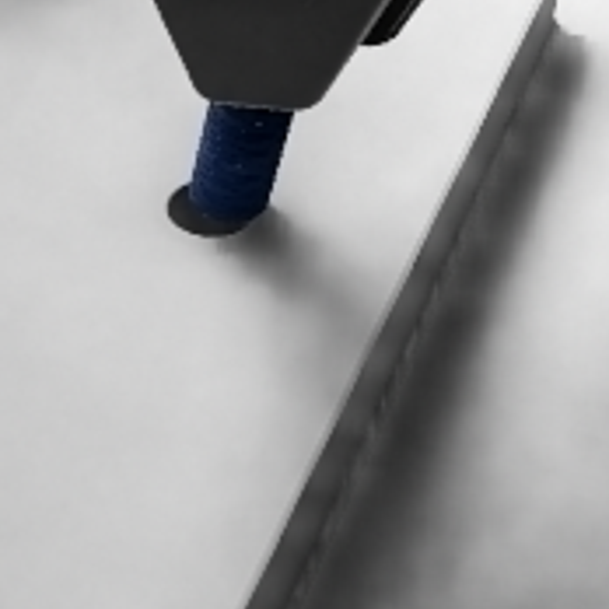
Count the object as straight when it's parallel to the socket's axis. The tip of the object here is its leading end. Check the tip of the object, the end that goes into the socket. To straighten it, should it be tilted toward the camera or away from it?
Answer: Toward the camera

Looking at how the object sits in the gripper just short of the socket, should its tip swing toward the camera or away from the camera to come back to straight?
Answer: Its tip should swing 6° toward the camera.

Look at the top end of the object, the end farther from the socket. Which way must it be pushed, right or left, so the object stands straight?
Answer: Left

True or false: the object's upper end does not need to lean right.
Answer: true

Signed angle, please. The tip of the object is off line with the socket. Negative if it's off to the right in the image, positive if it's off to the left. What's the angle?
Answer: 10°

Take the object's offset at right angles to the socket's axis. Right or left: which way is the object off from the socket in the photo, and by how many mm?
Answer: Right, 1.7 mm
